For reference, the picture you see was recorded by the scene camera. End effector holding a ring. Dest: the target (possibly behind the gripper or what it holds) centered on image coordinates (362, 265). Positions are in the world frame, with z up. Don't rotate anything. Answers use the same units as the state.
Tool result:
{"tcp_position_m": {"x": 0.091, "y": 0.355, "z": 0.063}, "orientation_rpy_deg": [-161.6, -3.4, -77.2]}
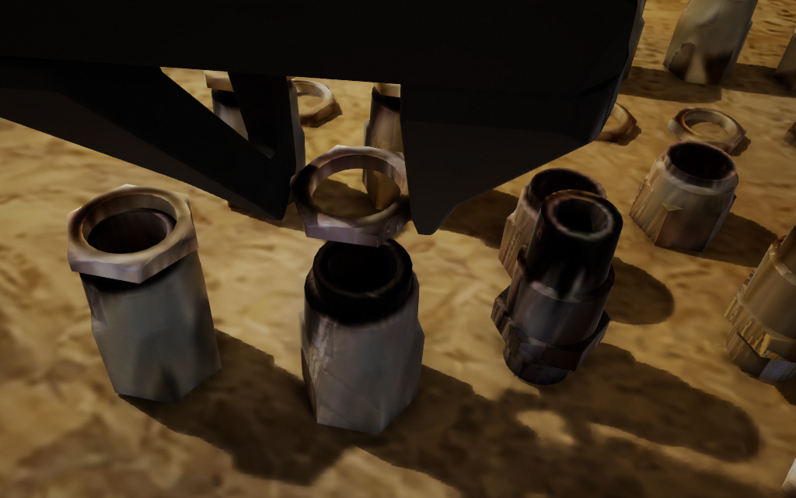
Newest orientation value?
[-161.6, -3.4, -77.2]
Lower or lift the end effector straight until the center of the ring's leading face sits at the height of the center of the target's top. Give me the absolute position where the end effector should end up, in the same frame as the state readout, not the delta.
{"x": 0.091, "y": 0.355, "z": 0.052}
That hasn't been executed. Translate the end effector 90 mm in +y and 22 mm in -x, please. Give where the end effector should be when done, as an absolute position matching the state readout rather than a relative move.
{"x": 0.069, "y": 0.445, "z": 0.063}
